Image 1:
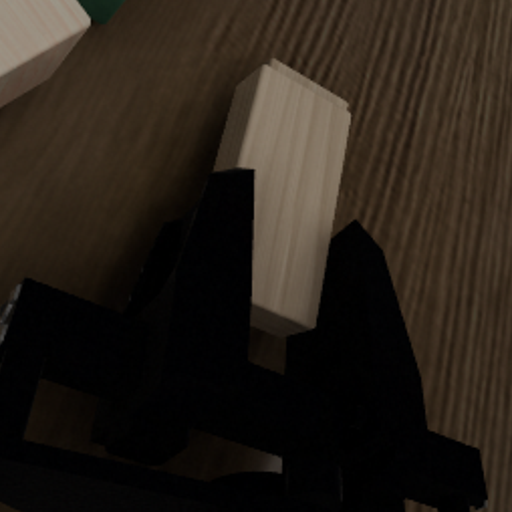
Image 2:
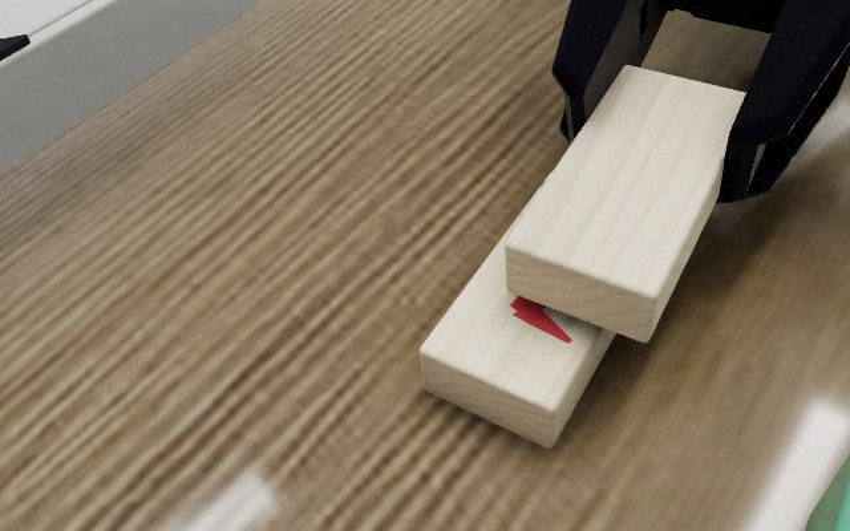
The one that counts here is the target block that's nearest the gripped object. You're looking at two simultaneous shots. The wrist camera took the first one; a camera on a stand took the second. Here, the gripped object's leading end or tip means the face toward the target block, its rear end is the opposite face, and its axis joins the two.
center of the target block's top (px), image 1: [290, 166]
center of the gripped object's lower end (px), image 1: [256, 205]
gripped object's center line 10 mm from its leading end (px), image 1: [279, 192]
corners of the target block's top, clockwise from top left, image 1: [272, 53], [351, 101], [310, 289], [216, 245]
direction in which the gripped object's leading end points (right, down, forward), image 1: [-0.54, 0.35, 0.77]
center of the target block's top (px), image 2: [553, 271]
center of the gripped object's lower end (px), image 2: [631, 215]
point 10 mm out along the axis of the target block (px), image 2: [555, 235]
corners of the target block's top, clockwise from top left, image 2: [551, 165], [673, 204], [555, 411], [415, 348]
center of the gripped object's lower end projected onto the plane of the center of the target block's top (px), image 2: [628, 231]
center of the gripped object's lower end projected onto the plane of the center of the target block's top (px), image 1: [247, 209]

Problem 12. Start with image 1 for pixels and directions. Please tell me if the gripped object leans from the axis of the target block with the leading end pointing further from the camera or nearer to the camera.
nearer

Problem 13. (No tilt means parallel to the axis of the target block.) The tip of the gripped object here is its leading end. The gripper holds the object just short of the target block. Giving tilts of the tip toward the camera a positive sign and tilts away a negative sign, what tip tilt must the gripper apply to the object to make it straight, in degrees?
-2°

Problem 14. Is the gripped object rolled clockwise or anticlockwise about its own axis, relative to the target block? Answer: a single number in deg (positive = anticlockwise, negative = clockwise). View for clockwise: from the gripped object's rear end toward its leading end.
1

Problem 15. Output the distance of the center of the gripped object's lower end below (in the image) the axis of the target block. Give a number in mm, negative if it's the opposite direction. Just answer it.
5

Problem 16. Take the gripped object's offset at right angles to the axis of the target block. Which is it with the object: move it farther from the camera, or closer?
Move it farther from the camera, 19 mm.

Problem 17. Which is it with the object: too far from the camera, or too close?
Too close to the camera, 19 mm.

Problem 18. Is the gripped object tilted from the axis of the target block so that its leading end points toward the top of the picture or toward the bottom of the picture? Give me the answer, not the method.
down

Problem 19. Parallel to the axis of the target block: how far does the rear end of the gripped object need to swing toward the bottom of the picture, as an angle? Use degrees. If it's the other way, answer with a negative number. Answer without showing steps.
2
